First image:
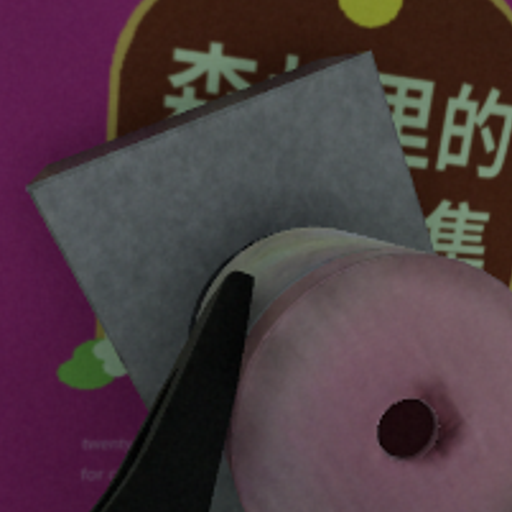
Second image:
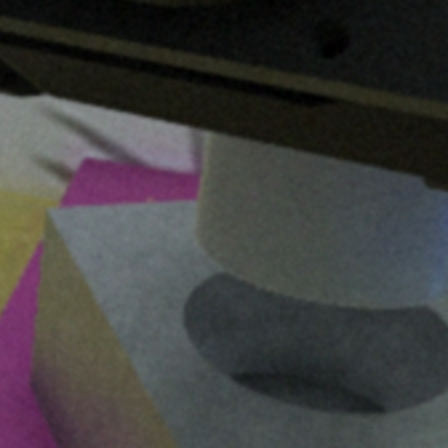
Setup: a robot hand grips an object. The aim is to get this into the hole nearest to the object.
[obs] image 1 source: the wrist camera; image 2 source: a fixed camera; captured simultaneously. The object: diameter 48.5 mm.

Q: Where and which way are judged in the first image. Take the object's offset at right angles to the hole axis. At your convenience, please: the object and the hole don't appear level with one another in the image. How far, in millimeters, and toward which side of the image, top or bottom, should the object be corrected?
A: Toward the bottom, 3.2 mm

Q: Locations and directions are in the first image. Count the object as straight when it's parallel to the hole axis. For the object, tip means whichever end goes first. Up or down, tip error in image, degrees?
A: Down 7°

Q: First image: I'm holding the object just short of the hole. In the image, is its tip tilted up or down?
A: Down

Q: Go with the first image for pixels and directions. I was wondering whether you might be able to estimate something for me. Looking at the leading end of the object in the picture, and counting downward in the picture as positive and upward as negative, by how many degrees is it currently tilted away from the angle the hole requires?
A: +7°
